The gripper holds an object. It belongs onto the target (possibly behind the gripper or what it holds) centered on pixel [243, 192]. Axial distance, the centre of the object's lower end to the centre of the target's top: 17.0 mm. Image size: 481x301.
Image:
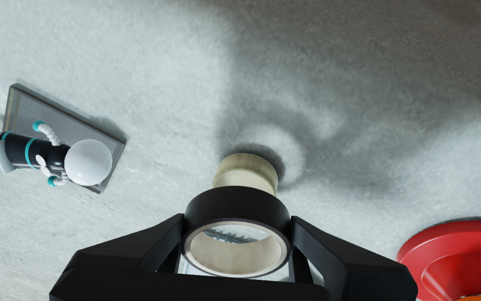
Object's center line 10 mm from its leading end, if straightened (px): [233, 236]
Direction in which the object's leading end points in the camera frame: [0.04, -0.70, 0.72]
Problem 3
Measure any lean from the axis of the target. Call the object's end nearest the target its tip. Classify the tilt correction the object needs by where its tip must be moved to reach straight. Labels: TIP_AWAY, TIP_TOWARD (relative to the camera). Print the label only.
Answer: TIP_AWAY
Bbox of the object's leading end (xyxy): [184, 185, 290, 248]
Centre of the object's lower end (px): [237, 219]
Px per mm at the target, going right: 2.0
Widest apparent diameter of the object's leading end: 105 px
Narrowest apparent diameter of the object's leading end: 63 px
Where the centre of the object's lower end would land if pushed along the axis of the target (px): [243, 193]
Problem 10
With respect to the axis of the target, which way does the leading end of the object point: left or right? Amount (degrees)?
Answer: 8° left
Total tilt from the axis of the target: 9°
